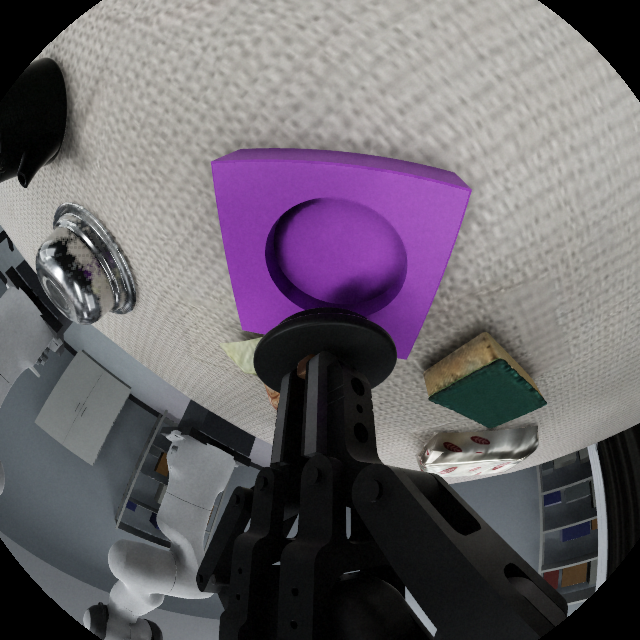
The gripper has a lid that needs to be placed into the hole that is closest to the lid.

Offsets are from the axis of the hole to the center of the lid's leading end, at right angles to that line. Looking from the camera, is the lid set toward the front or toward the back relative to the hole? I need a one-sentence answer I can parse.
It is set toward the back.
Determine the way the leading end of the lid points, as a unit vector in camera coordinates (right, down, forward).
[-0.04, -0.73, 0.68]
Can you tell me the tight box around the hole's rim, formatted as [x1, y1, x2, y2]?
[265, 197, 407, 319]
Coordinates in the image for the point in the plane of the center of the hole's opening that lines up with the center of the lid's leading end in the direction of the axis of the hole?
[332, 312]
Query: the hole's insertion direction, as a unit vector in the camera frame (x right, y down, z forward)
[0.20, -0.70, 0.69]
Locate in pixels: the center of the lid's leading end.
[324, 346]
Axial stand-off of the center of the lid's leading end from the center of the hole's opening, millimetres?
22.1 mm
